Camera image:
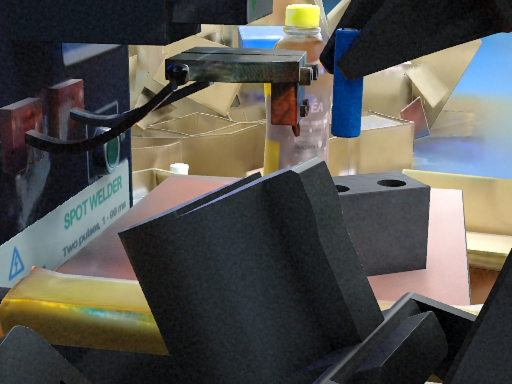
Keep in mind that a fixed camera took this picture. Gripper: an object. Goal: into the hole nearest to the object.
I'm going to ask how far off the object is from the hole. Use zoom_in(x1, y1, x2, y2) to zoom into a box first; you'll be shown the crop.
zoom_in(270, 40, 450, 220)
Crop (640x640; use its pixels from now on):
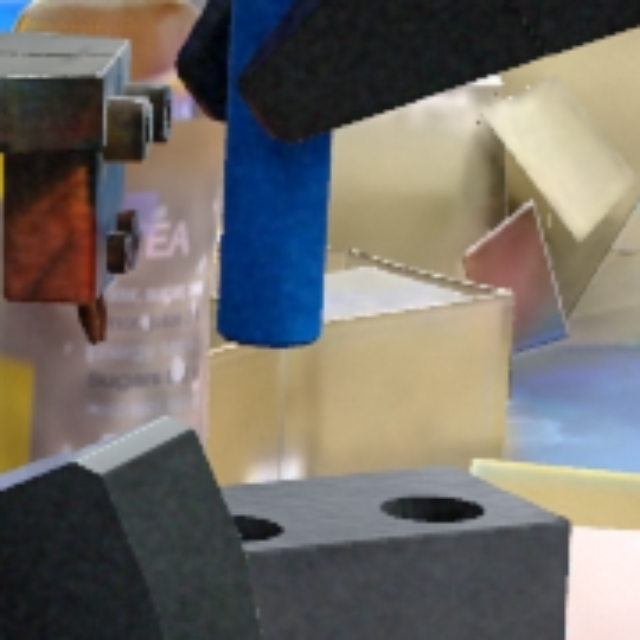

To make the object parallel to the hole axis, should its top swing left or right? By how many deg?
left, 1.1°

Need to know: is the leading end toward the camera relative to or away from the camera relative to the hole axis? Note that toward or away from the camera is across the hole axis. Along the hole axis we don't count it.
toward
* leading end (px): (268, 338)
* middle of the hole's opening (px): (229, 528)
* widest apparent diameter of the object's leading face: 105 px
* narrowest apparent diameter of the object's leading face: 21 px
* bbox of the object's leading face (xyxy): [216, 328, 321, 349]
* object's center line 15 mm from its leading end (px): (274, 228)
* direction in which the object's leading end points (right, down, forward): [-0.03, 0.96, 0.26]
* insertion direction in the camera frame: [-0.01, 0.97, 0.26]
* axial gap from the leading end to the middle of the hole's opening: 28.6 mm
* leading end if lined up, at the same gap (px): (235, 327)
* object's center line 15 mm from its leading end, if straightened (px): (271, 228)
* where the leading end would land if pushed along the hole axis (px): (262, 543)
